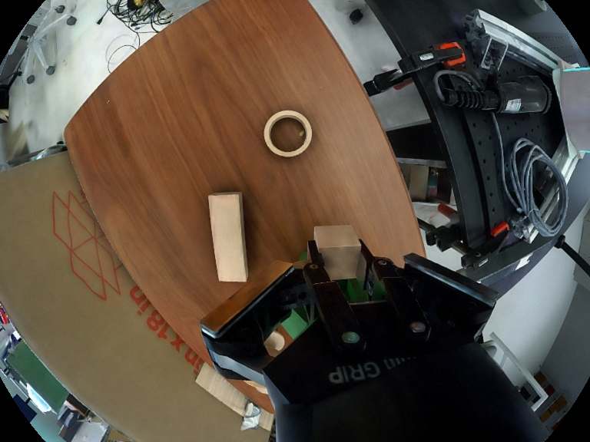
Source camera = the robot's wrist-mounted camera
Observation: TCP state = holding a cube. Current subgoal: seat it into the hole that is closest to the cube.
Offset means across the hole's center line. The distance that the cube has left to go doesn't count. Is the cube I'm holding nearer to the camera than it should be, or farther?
It's farther than it should be.

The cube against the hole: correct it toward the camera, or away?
toward the camera

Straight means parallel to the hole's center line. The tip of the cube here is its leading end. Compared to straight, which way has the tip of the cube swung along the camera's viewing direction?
Away from the camera

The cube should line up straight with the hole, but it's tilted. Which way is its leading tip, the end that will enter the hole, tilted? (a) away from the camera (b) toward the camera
a

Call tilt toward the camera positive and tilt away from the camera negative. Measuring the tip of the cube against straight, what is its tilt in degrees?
-9.7°
